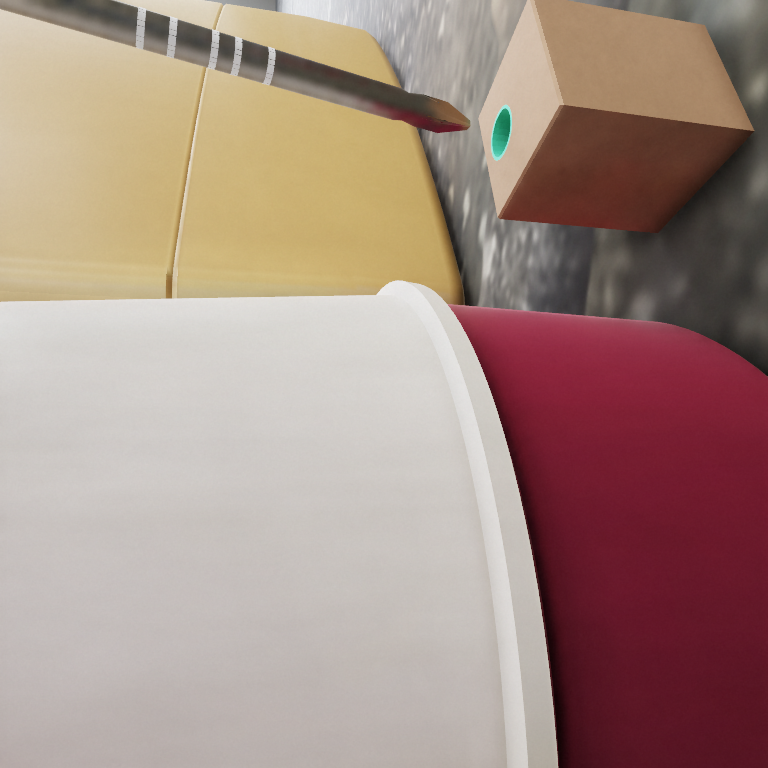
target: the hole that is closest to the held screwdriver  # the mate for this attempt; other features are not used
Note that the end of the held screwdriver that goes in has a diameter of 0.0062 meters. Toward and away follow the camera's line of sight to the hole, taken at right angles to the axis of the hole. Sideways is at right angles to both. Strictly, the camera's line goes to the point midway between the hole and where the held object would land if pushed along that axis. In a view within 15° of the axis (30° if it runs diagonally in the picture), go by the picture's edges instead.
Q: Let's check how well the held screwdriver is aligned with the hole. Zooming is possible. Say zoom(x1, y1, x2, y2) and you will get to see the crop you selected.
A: zoom(340, 30, 520, 210)
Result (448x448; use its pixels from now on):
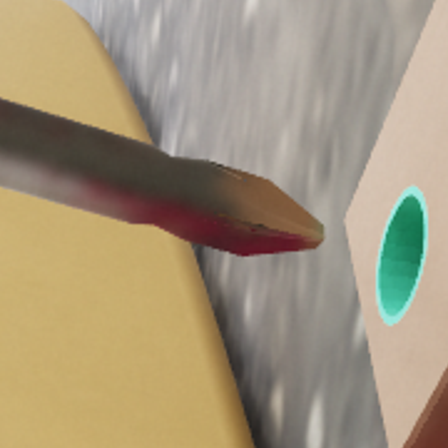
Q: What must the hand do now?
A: Tilt the held screwdriver's back end 7.5 degrees toward the bottom of the picture and 9.6 degrees further from the camera, pivoting on its leading end. Then slide it straight in.
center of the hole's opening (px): (400, 256)
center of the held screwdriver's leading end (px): (324, 238)
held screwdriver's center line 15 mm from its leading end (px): (172, 194)
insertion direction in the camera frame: [0.98, 0.02, 0.21]
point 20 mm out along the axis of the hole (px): (182, 229)
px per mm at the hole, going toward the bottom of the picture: 12.4
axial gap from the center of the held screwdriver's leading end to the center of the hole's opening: 7 mm
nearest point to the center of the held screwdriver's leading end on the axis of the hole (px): (326, 247)
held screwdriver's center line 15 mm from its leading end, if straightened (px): (159, 218)
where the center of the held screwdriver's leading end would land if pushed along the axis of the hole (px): (399, 248)
